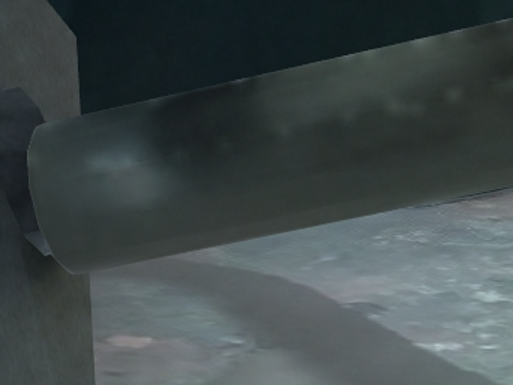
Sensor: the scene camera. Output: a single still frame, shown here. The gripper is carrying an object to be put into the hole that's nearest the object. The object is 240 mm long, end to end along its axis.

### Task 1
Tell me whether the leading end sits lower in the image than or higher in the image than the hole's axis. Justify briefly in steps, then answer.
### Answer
Leading end at (54, 200), hole at (32, 170)
Gap along the axis ≈ 3.5 mm
Pushed straight in, it lands at (35, 204)
Its miss has a component of 33.9 px toward the bottom of the picture
Scale that way ≈ 5.65 px/mm
Offset = 33.9 / 5.65 = 6.0 mm
=> lower
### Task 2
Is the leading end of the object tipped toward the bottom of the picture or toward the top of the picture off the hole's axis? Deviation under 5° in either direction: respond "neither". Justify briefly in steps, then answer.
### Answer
Leading end at (54, 200)
50 mm back along its center line: (326, 141)
If it were straight, that would be at (326, 141)
The difference has a component of 0.0 px toward the bottom of the picture
At about 5.73 px/mm, that's 0.0 / 5.73 = 0.0 mm
Its tail end leans asin(0.0 / 50) = 0° that way
=> neither
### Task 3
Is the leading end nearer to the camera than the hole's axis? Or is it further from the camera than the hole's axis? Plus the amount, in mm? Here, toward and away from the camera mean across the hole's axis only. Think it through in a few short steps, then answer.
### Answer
Leading end at (54, 200), hole at (32, 170)
Gap along the axis ≈ 3.5 mm
Pushed straight in, it lands at (35, 204)
Its miss has a component of 4.7 px nearer to the camera
Scale that way ≈ 1.98 px/mm
Offset = 4.7 / 1.98 = 2.4 mm
=> nearer, 2.4 mm
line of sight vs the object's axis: 71°
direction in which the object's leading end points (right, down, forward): [-0.98, 0.21, 0.08]
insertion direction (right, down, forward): [-0.98, 0.21, 0.08]
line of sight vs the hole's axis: 70°
